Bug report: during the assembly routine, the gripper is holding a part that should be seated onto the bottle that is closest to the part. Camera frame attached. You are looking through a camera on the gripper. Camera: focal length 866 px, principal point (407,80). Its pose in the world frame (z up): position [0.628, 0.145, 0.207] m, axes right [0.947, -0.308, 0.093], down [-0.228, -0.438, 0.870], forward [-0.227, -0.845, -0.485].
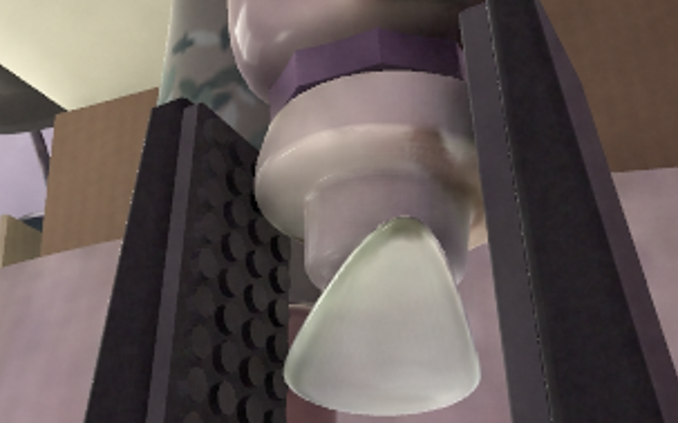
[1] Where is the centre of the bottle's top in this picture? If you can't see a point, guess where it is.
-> (379,119)
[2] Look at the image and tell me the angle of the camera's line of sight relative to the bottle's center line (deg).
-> 63 degrees
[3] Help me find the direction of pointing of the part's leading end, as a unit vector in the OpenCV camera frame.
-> [0.00, -0.78, 0.63]
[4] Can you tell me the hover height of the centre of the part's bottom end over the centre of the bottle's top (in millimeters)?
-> 4.9 mm
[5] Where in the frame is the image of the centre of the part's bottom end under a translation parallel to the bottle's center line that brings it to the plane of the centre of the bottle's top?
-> (394,110)
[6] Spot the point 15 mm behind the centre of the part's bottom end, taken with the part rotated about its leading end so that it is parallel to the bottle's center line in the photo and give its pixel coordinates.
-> (409,270)
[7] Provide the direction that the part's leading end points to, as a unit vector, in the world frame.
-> [0.04, -0.19, -0.98]
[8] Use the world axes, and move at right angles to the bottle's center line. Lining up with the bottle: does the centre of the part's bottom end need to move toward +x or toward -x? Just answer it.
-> -x
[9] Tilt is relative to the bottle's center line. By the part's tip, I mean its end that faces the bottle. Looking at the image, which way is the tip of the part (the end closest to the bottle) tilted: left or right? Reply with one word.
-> right
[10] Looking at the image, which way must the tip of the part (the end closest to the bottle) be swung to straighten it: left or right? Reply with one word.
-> left
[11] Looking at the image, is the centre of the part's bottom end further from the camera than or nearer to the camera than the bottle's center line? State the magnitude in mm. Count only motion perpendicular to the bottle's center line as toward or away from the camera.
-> nearer, 2.1 mm
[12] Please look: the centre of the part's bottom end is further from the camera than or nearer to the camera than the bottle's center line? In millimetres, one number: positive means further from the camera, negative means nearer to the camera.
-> -2.1
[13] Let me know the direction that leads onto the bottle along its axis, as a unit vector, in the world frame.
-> [0.00, 0.00, -1.00]
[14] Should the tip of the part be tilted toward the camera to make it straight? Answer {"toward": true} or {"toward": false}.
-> {"toward": true}
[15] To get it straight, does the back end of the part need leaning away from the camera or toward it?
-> Away from the camera
